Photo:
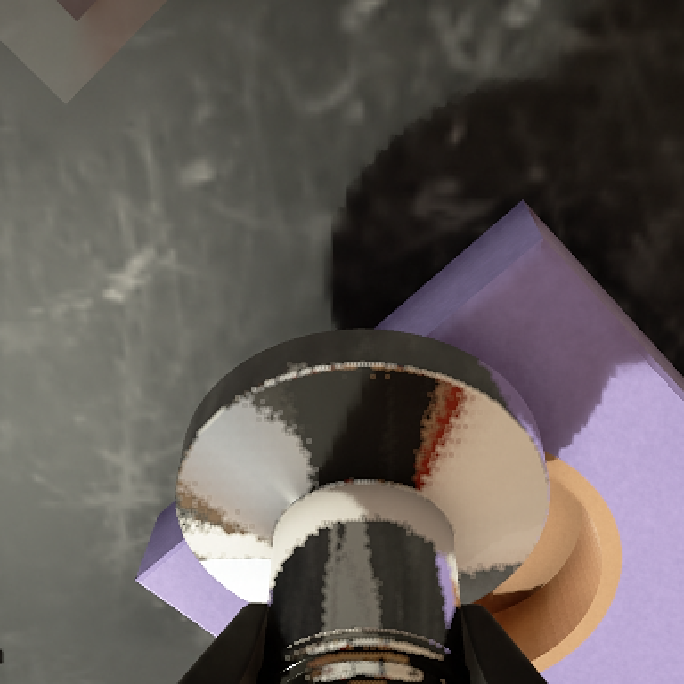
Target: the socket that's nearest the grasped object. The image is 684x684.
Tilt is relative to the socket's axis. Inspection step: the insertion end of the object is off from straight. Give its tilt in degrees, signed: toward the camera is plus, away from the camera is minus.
9°
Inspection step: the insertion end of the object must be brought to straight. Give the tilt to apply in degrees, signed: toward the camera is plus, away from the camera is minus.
-9°
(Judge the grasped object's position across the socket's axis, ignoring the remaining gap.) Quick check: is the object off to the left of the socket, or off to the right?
It's off to the left.
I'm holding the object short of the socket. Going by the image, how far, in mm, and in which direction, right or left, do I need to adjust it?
14 mm, right
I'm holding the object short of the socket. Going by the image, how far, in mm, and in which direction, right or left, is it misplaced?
14 mm, left
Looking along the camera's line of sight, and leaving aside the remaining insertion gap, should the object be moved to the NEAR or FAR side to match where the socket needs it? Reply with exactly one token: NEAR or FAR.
FAR
